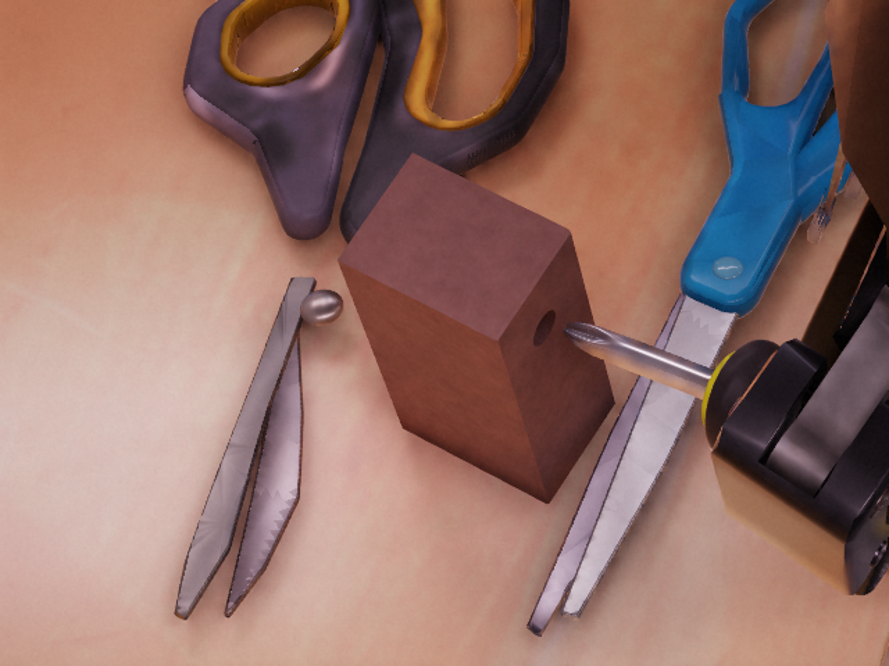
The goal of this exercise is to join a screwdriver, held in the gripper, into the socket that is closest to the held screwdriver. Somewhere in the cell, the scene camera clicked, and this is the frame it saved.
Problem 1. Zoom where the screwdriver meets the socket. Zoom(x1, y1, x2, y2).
zoom(510, 260, 710, 460)
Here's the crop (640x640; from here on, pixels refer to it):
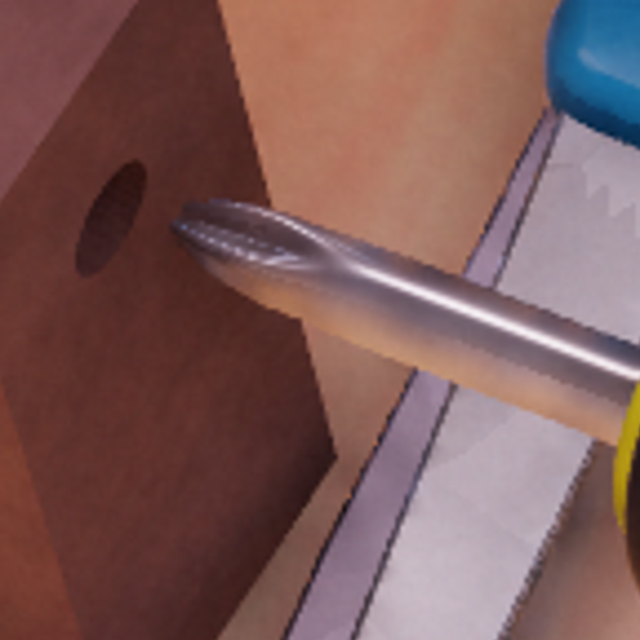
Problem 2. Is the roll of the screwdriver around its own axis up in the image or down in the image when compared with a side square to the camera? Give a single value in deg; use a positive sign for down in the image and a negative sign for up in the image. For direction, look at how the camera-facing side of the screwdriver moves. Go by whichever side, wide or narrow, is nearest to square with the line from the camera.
-22
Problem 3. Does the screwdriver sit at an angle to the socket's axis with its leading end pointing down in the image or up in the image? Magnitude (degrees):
4 deg down
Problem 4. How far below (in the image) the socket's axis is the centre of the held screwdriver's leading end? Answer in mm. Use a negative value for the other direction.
-1.8
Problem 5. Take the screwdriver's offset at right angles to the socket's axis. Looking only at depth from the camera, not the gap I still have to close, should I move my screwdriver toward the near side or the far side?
Toward the near side.
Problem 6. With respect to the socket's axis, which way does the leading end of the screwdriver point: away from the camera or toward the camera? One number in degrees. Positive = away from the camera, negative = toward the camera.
9
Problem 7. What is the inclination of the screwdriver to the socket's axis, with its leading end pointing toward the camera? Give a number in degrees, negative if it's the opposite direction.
-9
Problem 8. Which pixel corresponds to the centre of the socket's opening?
[110, 219]
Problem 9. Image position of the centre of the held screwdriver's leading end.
[182, 222]
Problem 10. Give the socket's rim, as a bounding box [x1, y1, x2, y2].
[75, 160, 146, 277]
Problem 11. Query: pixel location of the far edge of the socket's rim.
[130, 229]
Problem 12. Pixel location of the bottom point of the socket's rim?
[81, 277]
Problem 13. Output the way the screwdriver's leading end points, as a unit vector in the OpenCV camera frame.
[-0.80, -0.33, 0.51]
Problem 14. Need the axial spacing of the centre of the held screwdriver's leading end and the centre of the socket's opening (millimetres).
2.7
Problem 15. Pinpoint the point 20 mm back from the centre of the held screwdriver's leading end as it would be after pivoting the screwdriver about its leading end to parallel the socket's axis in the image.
[461, 362]
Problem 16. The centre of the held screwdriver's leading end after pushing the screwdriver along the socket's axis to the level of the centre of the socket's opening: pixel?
[145, 204]
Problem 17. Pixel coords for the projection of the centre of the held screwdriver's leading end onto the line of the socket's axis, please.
[147, 237]
